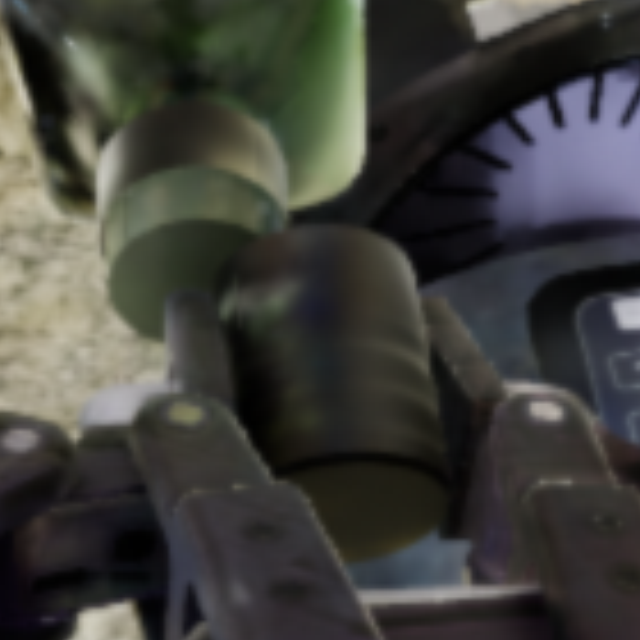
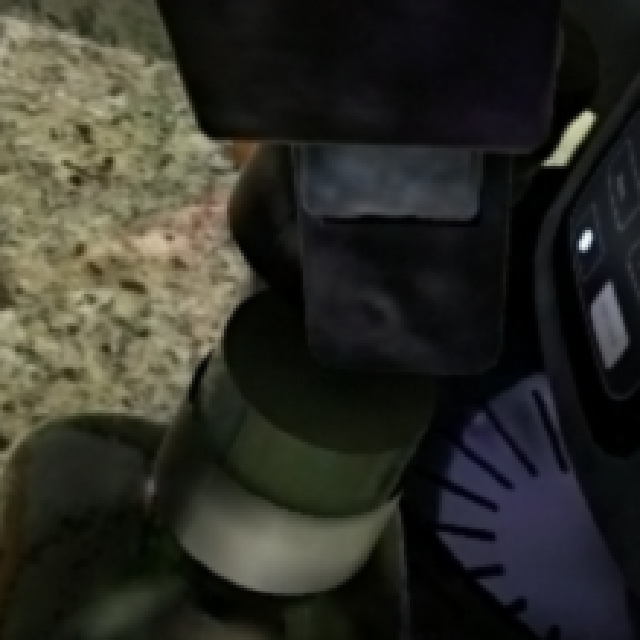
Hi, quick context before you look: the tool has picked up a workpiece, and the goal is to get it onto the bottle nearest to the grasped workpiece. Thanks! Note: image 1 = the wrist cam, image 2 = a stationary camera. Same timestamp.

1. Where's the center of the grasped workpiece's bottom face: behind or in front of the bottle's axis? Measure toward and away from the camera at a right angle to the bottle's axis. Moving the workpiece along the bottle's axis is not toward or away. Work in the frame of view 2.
behind

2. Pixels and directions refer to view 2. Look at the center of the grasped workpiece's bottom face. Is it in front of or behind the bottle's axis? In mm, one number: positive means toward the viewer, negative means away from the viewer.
-16.3

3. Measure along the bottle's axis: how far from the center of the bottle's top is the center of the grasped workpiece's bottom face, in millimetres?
4.5 mm

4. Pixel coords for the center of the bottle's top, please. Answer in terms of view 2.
[331, 364]

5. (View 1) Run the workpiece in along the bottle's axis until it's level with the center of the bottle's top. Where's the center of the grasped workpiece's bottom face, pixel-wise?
[308, 273]

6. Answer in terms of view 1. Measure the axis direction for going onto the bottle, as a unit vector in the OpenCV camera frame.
[0.04, -0.72, 0.69]

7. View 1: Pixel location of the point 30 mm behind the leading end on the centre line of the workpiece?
[334, 470]

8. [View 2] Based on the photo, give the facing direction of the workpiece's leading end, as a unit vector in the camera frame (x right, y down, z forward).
[-0.39, 0.66, 0.64]

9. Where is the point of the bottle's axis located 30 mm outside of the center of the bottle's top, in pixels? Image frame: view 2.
[425, 174]

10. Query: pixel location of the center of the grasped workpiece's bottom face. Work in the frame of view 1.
[311, 294]

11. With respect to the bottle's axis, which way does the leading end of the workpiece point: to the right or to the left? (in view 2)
left

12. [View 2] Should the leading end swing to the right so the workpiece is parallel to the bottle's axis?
yes

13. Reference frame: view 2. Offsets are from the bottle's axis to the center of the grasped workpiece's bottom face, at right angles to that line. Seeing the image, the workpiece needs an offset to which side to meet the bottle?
The right

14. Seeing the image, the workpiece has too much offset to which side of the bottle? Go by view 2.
The left

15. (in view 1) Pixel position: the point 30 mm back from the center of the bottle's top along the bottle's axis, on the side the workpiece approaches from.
[202, 443]

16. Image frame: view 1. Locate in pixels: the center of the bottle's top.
[196, 287]

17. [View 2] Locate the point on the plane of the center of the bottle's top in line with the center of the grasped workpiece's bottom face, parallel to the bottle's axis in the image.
[326, 270]

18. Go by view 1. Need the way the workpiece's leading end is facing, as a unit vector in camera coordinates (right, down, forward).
[0.02, -0.79, 0.61]

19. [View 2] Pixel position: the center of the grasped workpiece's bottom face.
[337, 245]
